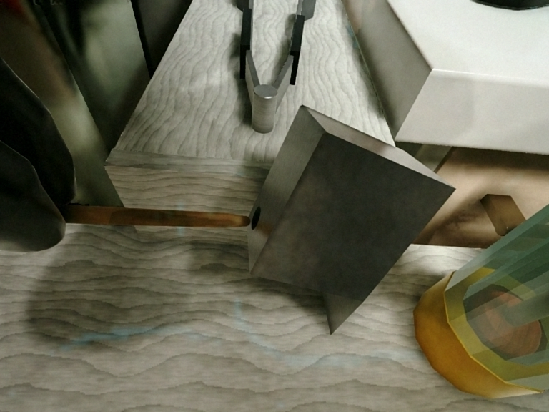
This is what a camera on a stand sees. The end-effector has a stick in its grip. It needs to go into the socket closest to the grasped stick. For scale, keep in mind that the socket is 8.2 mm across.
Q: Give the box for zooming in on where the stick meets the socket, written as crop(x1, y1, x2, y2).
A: crop(140, 130, 270, 260)
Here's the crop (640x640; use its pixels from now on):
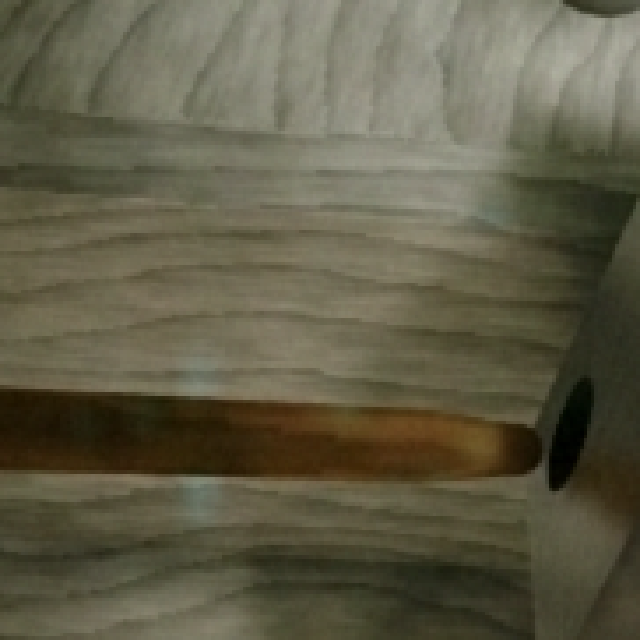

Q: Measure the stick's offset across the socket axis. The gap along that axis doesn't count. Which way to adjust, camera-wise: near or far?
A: Near.

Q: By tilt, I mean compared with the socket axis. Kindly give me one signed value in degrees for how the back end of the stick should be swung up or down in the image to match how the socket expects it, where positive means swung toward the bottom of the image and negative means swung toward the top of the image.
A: -13.5°

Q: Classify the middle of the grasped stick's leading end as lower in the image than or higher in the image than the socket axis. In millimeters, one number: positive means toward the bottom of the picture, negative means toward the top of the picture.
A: 1.7

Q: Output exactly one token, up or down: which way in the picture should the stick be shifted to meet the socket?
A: up

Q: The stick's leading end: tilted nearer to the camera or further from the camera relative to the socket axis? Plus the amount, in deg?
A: 5.1 degrees further
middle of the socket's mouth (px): (569, 433)
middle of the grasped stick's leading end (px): (541, 451)
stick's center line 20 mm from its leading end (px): (241, 438)
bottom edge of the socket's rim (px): (552, 492)
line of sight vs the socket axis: 75.2 degrees
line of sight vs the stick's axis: 71.6 degrees
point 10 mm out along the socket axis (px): (427, 390)
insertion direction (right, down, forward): [0.91, 0.29, 0.30]
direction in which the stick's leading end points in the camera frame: [0.92, 0.06, 0.39]
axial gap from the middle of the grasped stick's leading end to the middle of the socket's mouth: 0.8 mm
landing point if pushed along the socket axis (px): (552, 454)
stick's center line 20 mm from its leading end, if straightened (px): (253, 364)
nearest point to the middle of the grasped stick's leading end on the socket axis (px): (558, 429)
